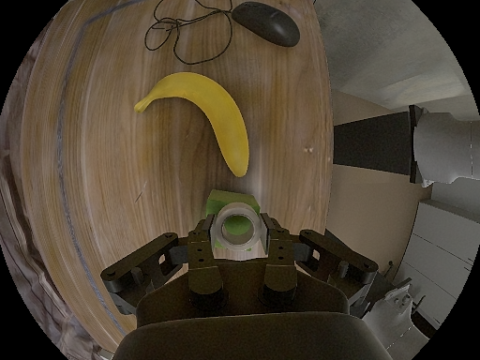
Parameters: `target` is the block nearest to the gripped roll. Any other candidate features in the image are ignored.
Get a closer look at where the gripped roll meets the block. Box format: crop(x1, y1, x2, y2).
crop(170, 150, 300, 280)
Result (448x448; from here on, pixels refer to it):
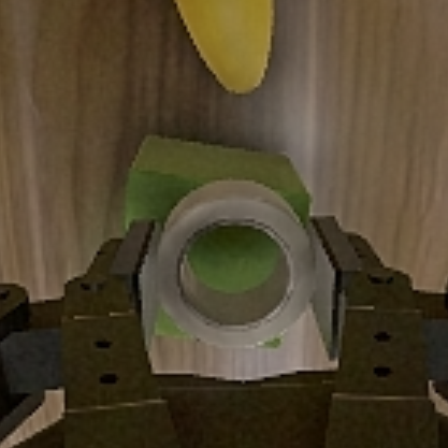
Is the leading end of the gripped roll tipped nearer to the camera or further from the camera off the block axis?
further
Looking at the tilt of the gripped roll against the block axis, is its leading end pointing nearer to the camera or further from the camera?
further
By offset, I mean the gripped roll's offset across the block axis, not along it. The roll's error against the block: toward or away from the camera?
Toward
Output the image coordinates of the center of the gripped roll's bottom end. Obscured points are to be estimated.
(232, 248)
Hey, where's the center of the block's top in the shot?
(208, 267)
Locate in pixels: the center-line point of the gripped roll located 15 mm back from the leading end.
(234, 265)
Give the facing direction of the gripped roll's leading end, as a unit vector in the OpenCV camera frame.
[-0.04, -0.05, 1.00]
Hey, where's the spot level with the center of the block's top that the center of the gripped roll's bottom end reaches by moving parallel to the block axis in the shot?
(231, 233)
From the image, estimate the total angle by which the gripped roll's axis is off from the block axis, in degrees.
6°
